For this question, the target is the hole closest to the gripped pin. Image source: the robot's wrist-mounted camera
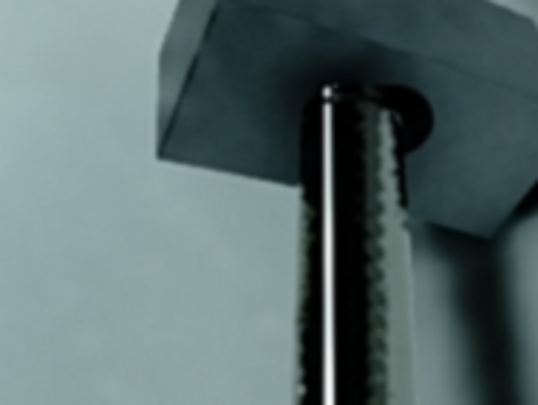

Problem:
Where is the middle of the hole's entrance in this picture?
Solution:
[384, 123]

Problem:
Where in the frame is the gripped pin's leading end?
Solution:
[351, 118]

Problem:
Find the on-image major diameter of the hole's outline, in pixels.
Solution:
100 px

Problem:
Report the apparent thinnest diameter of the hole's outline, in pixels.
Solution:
74 px

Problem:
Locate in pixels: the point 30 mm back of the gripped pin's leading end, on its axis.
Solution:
[353, 315]

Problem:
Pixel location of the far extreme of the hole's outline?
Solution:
[392, 159]

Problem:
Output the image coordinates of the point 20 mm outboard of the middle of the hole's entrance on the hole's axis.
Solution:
[413, 232]

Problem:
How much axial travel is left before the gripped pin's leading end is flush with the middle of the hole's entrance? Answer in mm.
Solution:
3 mm

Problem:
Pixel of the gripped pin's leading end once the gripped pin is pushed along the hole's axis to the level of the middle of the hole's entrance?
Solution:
[348, 106]

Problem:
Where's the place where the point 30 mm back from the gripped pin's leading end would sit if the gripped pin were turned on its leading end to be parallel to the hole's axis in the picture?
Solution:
[392, 302]

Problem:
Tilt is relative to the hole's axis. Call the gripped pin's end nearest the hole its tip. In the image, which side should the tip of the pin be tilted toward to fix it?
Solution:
Left

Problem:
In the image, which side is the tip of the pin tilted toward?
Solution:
Right

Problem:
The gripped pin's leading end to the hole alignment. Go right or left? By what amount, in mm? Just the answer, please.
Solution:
right, 4 mm

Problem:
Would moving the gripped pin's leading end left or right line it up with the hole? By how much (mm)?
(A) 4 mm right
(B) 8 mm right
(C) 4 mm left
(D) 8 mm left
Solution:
A

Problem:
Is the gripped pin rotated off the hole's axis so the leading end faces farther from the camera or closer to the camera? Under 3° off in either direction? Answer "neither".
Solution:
neither

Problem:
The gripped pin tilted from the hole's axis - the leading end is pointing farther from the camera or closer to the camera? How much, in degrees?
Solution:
closer, 2.2°

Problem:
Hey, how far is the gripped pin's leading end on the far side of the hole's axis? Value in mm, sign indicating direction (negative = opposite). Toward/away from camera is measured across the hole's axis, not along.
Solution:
-4

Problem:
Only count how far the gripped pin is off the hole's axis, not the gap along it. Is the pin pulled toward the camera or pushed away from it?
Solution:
pulled
